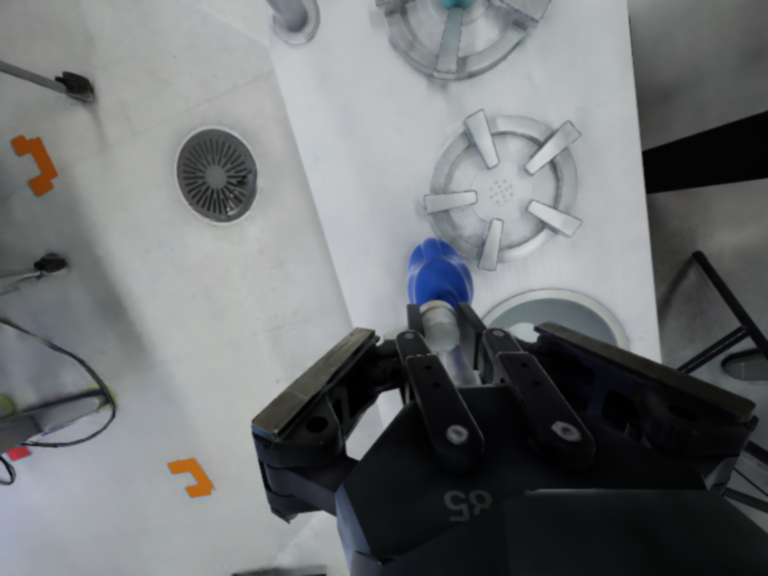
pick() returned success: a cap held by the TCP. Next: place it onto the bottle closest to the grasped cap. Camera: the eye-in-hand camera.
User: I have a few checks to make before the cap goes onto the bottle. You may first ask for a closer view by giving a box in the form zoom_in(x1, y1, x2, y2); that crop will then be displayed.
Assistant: zoom_in(400, 260, 500, 360)
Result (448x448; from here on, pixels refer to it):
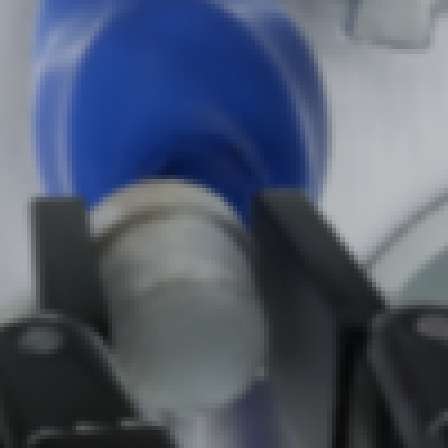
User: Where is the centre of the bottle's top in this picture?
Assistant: (199, 206)
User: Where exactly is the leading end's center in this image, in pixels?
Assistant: (158, 262)
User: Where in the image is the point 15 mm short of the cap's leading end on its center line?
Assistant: (176, 313)
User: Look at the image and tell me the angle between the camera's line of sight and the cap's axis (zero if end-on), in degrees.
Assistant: 26
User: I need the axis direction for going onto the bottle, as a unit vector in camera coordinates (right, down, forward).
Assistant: [0.12, -0.22, 0.97]
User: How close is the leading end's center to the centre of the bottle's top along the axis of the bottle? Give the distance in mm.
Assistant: 19.3 mm
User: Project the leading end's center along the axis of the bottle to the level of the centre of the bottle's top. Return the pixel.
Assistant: (151, 220)
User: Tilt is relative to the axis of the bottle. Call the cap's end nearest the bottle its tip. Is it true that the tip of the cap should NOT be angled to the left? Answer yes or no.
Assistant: yes
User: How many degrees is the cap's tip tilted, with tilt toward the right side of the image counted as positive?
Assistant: -4°
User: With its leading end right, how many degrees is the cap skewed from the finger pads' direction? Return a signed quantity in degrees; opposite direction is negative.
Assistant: 1
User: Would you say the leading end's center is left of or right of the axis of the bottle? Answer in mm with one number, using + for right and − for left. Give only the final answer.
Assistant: -7.4
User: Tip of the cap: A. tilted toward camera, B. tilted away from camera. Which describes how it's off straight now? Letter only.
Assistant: A
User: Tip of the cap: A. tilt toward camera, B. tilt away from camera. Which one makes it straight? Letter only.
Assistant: B
